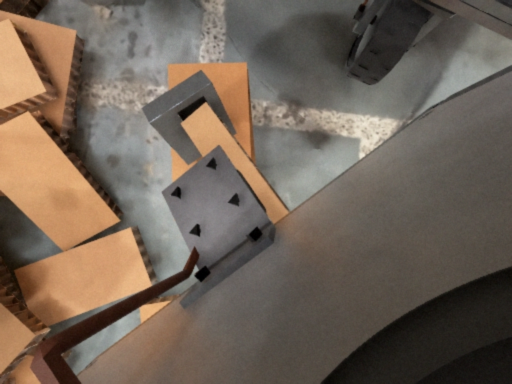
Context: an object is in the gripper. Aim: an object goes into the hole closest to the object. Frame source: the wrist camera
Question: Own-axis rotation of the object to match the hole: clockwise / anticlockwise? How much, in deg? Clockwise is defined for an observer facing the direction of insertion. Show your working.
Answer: Across its leading end, its midline runs from (189, 130) to (213, 109)
Matched to the hole, that would run from (187, 129) to (214, 111)
So it's rolled about 10° anticlockwise
=> 10° clockwise
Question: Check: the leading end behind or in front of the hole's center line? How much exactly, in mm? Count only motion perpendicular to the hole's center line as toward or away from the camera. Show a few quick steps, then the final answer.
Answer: Leading end at (201, 120), hole at (198, 115)
Gap along the axis ≈ 5.8 mm
Pushed straight in, it lands at (198, 116)
Its miss has a component of 0.3 px away from the viewer
Scale that way ≈ 1.0 px/mm
Offset = 0.3 / 1.0 = 0.3 mm
=> 0.3 mm behind
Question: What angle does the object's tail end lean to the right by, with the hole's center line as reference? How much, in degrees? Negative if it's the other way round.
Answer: 1
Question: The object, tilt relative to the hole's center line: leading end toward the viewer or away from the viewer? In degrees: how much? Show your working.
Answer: If it were straight, the object would be seen about 41° from end-on
It's seen about 53° from end-on
Its tail end leans 53 - 41 = 12° away from the viewer, so its leading end points toward the viewer
=> 12° toward
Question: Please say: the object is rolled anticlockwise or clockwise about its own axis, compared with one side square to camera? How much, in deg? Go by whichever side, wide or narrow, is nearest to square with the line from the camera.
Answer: 8° anticlockwise
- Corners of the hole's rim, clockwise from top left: (176, 113), (205, 94), (217, 118), (192, 134)
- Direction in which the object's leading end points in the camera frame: [-0.55, -0.77, 0.31]
